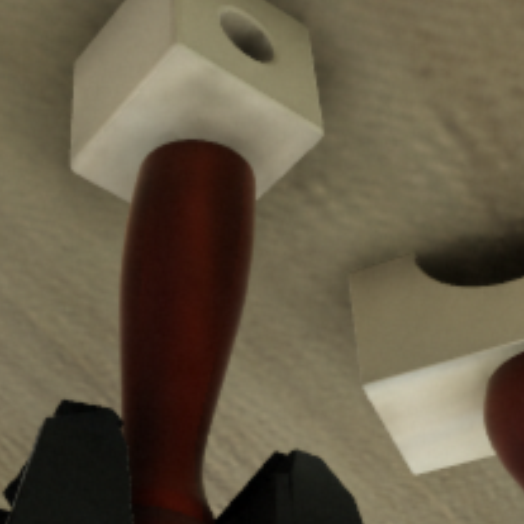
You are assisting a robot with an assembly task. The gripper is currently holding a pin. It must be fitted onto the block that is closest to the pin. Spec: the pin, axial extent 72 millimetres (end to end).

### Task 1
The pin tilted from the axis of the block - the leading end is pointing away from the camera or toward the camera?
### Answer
toward
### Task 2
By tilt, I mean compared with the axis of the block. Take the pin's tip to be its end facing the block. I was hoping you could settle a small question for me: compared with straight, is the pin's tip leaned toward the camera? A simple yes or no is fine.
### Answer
Yes
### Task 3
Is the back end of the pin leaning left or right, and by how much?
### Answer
Left, 6°
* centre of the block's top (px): (194, 155)
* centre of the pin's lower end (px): (197, 175)
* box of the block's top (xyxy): [66, 45, 327, 250]
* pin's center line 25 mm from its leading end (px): (179, 310)
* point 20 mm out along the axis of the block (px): (194, 242)
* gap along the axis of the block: 4.9 mm
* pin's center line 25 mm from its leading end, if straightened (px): (198, 290)
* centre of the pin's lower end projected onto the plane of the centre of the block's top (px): (197, 155)
